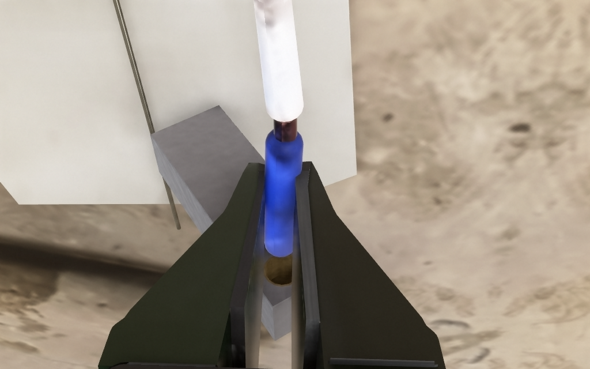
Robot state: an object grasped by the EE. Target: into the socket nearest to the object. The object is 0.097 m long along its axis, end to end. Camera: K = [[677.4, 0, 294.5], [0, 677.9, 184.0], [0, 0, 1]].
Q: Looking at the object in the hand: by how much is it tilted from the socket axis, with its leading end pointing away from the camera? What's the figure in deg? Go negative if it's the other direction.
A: 2

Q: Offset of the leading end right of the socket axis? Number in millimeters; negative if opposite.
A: -0.5

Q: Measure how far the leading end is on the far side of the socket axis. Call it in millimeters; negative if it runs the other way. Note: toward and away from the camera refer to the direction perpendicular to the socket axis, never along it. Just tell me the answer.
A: 4.5

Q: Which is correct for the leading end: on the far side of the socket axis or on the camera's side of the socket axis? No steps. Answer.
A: Far side

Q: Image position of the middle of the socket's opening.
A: [283, 269]

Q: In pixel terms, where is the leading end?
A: [280, 247]

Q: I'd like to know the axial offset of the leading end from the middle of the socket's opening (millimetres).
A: 5.6 mm

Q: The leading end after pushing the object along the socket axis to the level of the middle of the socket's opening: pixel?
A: [281, 257]

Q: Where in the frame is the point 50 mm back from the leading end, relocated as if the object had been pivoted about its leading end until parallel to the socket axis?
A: [275, 134]

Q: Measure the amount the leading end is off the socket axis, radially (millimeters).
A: 4.6 mm
